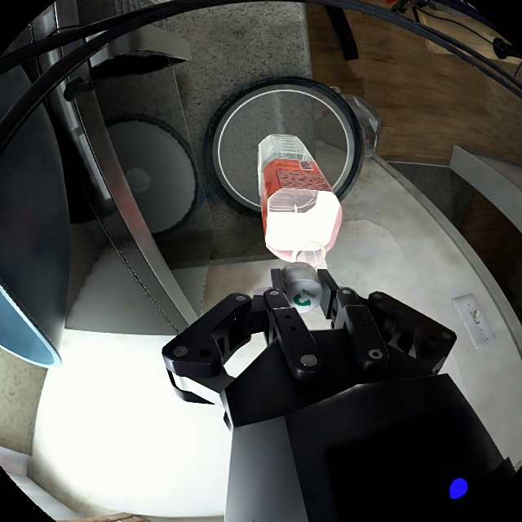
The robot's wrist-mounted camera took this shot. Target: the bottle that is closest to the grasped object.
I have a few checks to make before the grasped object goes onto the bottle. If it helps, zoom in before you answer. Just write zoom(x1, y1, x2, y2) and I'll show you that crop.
zoom(220, 190, 360, 330)
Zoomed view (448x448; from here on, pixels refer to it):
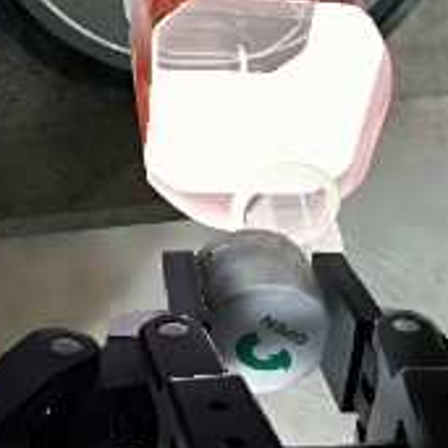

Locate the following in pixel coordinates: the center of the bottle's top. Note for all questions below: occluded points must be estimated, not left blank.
(301,261)

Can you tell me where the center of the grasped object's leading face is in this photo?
(246,284)

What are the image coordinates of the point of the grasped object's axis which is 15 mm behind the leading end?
(256,321)

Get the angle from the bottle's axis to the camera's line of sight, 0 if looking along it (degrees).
50

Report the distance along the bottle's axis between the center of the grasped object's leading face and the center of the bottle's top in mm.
16.3 mm

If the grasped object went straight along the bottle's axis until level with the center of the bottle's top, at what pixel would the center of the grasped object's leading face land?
(238,235)

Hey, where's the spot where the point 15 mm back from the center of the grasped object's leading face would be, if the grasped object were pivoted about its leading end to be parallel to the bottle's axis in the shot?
(255,334)

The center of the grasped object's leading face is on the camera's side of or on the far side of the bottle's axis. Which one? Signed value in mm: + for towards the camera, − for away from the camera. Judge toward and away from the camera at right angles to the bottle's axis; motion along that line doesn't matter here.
15.2

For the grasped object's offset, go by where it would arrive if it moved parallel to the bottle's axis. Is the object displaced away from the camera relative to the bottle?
No

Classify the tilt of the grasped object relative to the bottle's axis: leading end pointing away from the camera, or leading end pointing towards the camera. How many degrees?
16° away

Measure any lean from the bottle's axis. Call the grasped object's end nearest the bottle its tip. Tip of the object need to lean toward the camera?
Yes

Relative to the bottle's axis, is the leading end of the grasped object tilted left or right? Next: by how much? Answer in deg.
3° left

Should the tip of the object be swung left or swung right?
It should be swung right.
